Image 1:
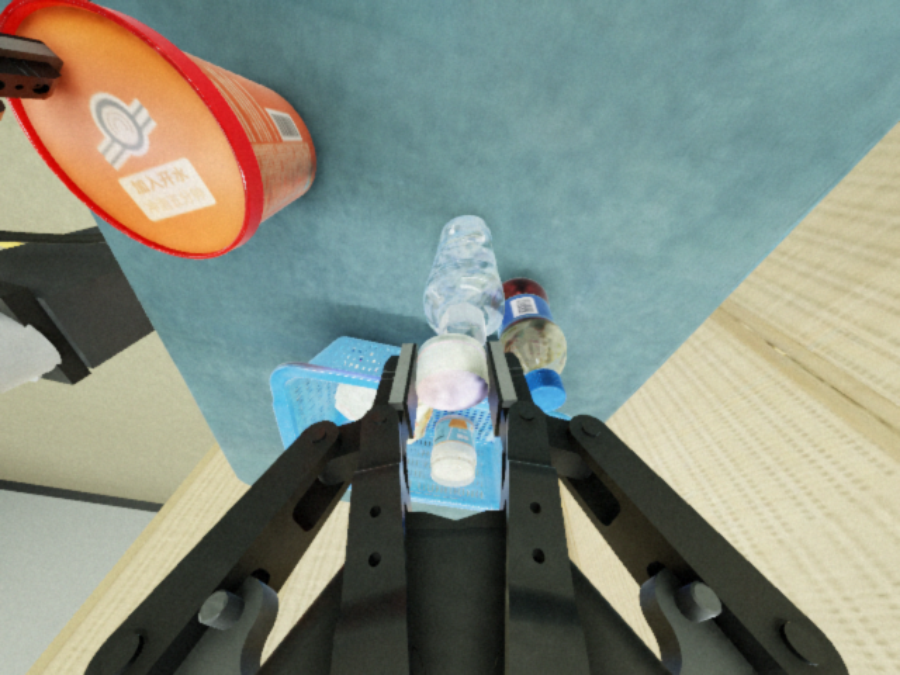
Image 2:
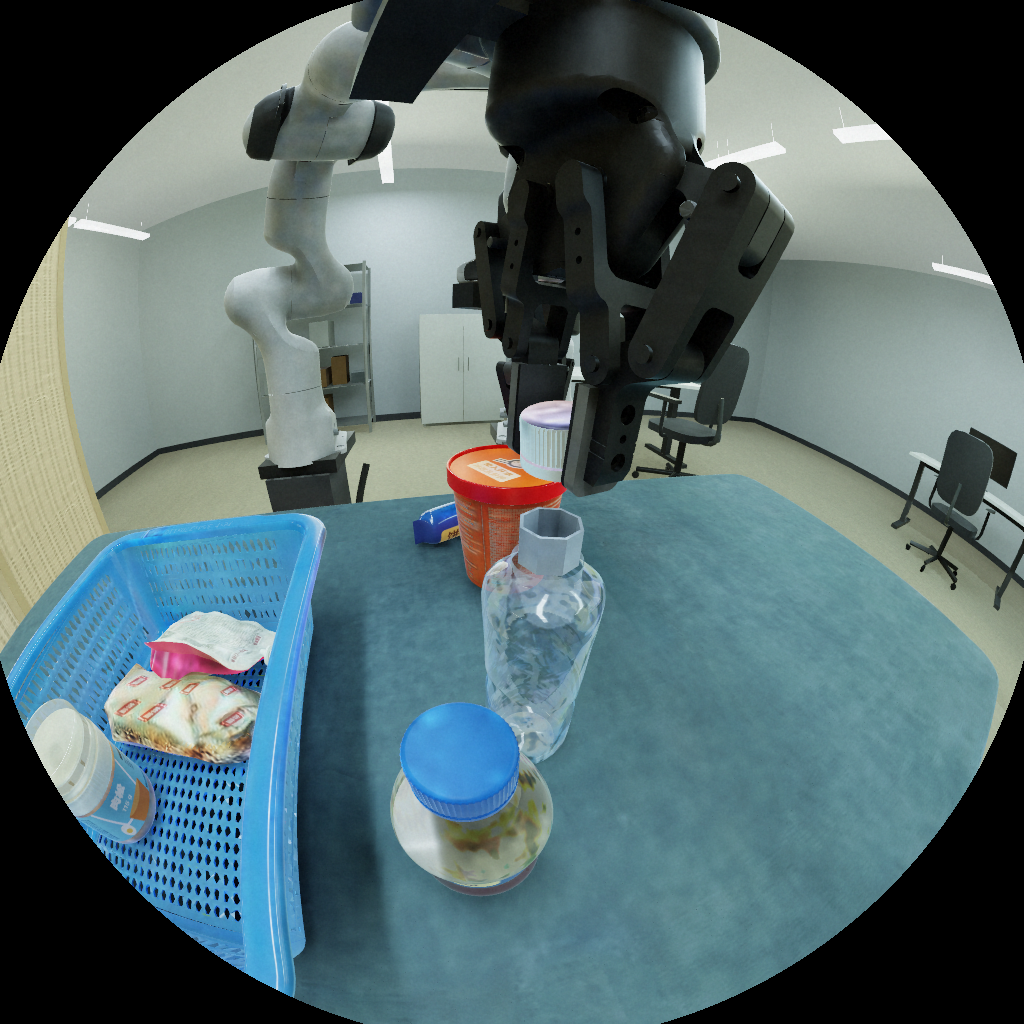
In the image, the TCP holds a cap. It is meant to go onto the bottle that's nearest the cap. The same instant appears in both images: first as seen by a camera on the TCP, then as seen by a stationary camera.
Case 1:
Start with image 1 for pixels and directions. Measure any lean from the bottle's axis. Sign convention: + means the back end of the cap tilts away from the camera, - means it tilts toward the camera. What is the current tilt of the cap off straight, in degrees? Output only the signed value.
+7.5

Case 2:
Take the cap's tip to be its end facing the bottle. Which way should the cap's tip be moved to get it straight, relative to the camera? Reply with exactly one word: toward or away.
away

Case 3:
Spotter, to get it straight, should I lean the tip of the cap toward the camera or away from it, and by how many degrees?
Away from the camera, 7.5°

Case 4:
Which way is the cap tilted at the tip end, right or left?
Left

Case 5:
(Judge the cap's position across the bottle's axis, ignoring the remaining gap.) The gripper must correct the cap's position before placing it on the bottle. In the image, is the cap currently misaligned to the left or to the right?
To the left

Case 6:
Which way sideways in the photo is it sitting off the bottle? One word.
left

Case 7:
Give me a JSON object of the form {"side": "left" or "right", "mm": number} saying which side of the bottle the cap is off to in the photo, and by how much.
{"side": "left", "mm": 5}

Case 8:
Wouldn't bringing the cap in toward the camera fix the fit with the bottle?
No

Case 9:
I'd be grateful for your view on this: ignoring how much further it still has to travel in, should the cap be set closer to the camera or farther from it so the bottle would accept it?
farther
